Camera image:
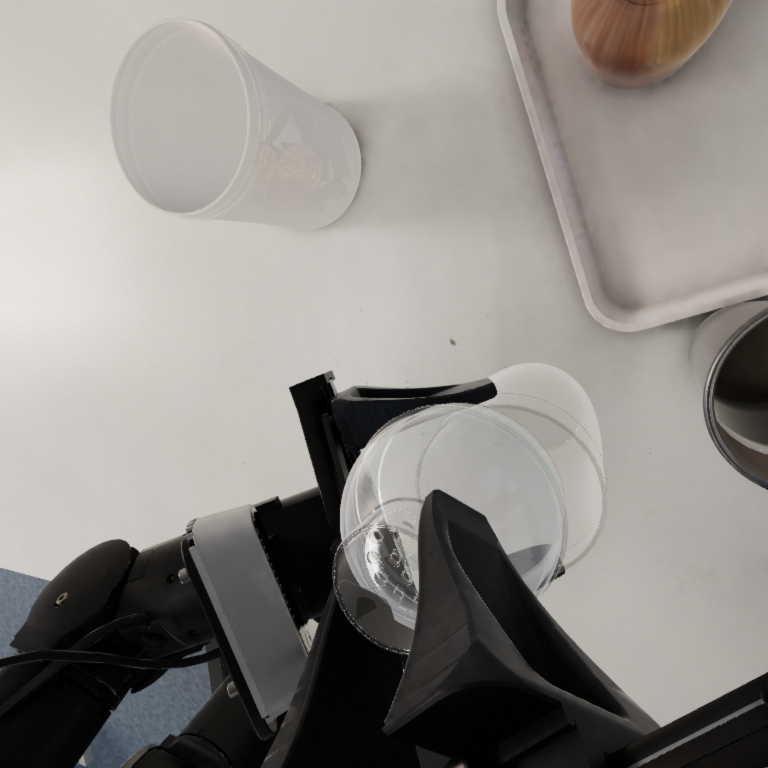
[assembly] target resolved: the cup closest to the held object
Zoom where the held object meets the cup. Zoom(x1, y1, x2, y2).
zoom(320, 260, 710, 650)
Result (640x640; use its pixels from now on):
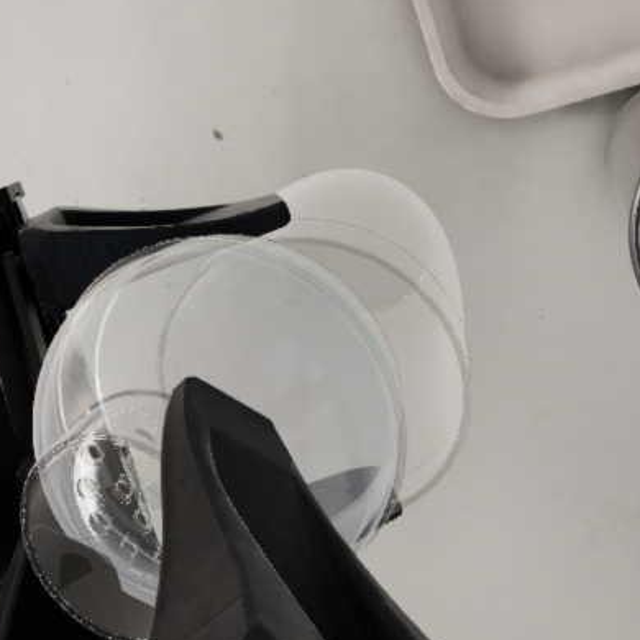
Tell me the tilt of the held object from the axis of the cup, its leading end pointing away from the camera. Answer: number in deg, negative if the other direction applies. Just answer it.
+3
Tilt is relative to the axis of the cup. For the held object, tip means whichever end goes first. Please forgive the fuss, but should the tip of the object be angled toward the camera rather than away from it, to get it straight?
Yes
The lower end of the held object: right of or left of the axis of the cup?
left
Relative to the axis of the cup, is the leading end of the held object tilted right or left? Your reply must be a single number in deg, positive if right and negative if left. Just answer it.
+4
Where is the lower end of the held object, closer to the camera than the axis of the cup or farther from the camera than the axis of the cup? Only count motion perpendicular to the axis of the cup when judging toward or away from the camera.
closer
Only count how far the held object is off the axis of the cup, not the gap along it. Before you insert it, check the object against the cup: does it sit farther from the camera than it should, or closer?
Closer
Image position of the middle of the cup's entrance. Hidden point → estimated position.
(303, 385)
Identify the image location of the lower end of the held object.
(235, 388)
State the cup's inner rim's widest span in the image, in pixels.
309 px
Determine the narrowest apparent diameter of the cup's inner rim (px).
266 px
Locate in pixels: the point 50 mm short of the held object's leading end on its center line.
(169, 475)
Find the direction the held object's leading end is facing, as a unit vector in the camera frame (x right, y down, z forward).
[0.42, -0.15, 0.90]
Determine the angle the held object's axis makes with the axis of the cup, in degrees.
5 degrees
